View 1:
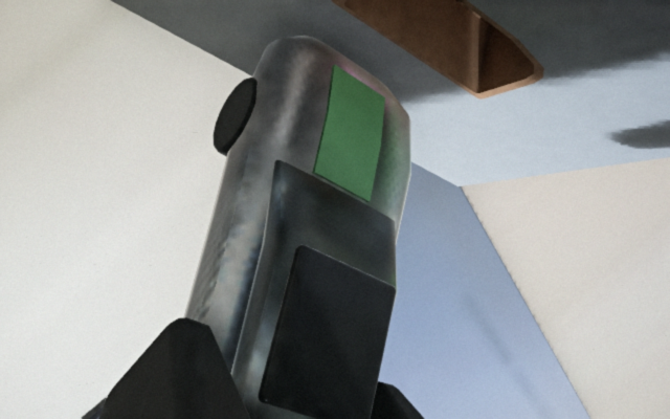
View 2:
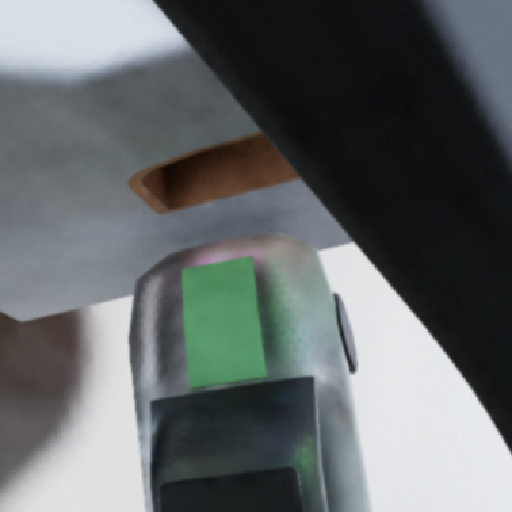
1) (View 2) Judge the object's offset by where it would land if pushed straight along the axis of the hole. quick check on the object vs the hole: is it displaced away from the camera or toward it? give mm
away from the camera, 10.8 mm

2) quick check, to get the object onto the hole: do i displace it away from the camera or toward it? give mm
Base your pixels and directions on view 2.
toward the camera, 10.8 mm

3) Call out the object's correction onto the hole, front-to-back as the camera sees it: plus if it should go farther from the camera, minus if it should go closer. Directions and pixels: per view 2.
-10.8 mm

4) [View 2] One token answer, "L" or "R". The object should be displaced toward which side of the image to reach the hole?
R

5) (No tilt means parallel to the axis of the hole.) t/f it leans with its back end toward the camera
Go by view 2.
true

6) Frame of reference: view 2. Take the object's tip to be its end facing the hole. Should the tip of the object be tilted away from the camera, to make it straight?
No

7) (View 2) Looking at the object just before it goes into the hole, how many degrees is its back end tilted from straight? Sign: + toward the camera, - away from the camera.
+2.1°

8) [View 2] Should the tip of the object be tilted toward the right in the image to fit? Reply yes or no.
no

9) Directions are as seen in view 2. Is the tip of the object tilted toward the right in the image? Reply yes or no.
yes
